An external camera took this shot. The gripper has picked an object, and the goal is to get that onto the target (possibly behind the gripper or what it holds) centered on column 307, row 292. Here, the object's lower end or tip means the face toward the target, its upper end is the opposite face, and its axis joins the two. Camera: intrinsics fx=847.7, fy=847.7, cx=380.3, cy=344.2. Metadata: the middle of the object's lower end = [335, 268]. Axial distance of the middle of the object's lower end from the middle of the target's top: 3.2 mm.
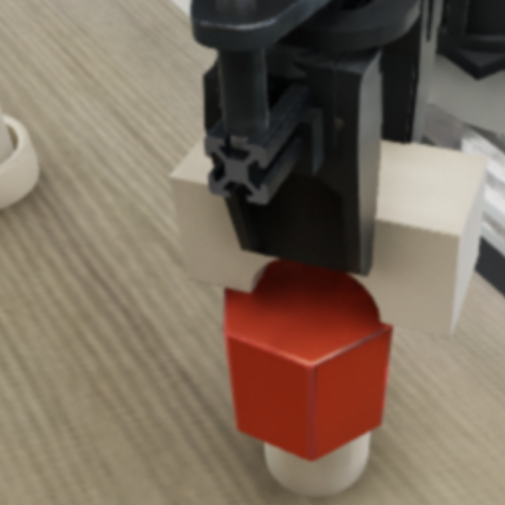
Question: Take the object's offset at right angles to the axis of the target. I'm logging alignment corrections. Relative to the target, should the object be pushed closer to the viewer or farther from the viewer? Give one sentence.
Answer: It should be pushed closer to the viewer.
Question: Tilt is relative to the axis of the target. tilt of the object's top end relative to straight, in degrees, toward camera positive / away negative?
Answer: -5°
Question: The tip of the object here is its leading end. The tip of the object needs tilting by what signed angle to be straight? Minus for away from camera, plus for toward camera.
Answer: -5°
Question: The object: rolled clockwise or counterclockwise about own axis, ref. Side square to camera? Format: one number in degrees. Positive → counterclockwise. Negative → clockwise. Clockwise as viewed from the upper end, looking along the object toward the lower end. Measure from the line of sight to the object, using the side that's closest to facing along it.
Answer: -18
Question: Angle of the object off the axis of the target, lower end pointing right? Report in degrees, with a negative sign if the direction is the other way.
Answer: 1
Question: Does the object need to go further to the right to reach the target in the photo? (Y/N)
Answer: N
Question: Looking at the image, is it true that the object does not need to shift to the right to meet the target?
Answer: Yes
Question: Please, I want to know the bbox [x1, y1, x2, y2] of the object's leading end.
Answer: [186, 208, 477, 339]
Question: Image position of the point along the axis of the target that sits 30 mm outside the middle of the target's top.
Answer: [307, 193]
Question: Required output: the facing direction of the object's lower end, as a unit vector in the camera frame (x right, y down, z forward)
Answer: [-0.04, 0.70, 0.71]
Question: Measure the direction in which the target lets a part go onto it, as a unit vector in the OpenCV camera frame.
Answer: [-0.06, 0.64, 0.77]
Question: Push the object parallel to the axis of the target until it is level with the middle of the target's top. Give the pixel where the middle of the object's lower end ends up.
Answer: [335, 278]
